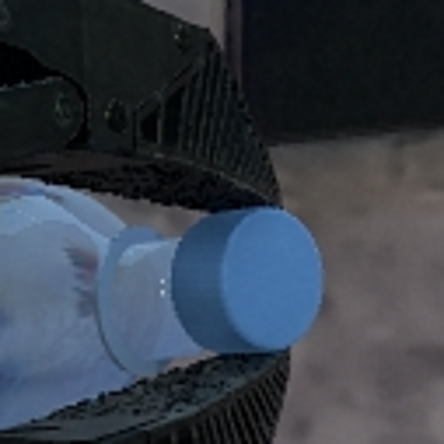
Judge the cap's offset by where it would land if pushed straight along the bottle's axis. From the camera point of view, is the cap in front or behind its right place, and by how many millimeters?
Behind, 2 mm
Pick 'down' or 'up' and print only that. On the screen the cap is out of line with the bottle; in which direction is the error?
up
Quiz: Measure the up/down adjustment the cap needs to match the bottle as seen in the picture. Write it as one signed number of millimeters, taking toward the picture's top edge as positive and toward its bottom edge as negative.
-2 mm
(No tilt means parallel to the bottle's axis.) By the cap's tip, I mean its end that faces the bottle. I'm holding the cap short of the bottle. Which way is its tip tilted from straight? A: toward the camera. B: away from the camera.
B
